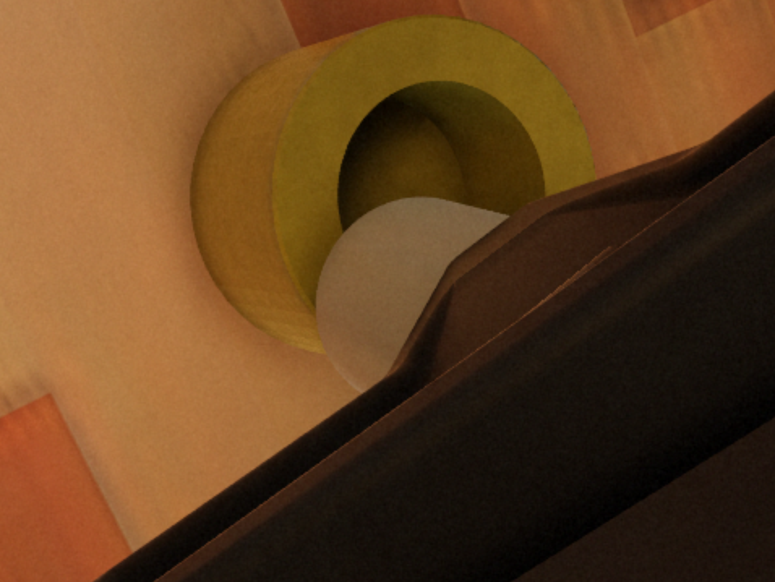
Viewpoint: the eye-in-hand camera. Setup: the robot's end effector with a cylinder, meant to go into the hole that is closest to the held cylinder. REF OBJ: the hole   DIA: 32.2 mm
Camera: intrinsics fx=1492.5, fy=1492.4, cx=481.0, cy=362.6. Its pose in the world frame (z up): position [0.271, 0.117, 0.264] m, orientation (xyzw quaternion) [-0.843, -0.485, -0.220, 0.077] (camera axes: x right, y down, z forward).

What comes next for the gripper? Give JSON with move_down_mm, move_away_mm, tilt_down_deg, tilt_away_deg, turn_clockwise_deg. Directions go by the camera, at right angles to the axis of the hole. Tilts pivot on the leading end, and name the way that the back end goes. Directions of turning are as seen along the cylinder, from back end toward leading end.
{"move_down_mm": -14.8, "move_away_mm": 5.4, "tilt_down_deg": -6, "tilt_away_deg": 6, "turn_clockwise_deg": 0}

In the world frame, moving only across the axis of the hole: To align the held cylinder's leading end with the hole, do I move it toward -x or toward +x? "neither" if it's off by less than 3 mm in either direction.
-x

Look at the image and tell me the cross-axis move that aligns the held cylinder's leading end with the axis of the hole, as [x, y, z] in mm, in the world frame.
[-9.8, 12.3, 0.0]

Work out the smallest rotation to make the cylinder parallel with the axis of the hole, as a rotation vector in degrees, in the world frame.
[-8, -1, 0]

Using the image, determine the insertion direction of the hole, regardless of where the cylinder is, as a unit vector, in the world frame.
[0.00, 0.00, -1.00]

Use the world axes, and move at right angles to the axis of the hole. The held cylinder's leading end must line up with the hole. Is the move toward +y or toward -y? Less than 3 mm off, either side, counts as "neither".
+y

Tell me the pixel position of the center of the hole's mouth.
(445, 196)

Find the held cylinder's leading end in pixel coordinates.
(418, 303)

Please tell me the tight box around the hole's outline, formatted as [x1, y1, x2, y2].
[337, 81, 545, 311]

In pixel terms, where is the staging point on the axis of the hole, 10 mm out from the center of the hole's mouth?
(476, 195)

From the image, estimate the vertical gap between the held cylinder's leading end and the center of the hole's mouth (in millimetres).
4 mm

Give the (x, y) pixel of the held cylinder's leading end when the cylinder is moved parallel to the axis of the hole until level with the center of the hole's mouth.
(406, 301)

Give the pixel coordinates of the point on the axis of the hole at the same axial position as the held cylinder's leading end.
(458, 196)
